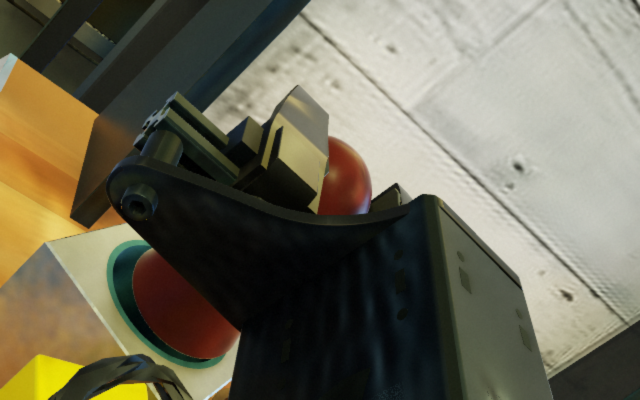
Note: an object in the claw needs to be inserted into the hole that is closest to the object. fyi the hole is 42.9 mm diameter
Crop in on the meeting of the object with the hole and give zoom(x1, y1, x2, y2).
zoom(70, 10, 460, 400)
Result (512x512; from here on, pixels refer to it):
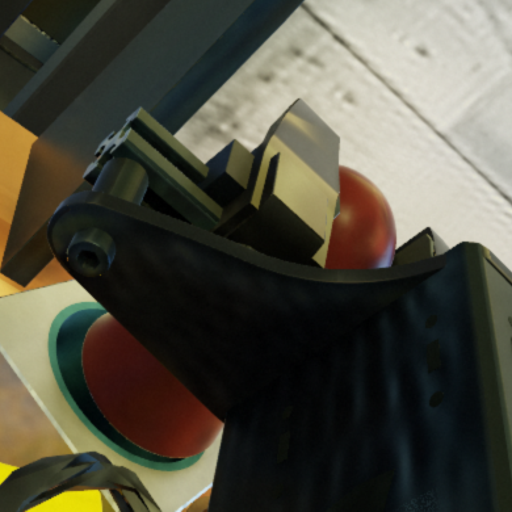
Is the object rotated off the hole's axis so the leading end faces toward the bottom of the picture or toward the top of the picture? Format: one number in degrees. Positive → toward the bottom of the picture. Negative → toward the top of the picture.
0
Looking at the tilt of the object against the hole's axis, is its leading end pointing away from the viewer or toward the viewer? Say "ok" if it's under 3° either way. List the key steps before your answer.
If it were straight, the object would be seen about 57° from end-on
It's seen about 49° from end-on
Its back end leans 57 - 49 = 8° toward the viewer, so its leading end points away from the viewer
So: Away
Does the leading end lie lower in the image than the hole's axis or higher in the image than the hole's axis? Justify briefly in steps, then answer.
Leading end at [153, 382], hole at [133, 382]
Gap along the axis ≈ 5.2 mm
Pushed straight in, it lands at [138, 395]
Its miss has a component of 13.5 px toward the bottom of the picture
Scale that way ≈ 4.3 px/mm
Offset = 13.5 / 4.3 = 3.1 mm
So: Lower
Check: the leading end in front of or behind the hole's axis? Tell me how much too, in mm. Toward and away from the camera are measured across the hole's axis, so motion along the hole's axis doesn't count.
In front, 2.0 mm
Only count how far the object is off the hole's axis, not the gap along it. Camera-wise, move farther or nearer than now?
Farther
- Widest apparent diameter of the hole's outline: 184 px
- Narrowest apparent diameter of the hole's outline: 106 px
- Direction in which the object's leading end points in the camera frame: [-0.68, 0.58, 0.45]
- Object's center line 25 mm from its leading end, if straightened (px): [227, 318]
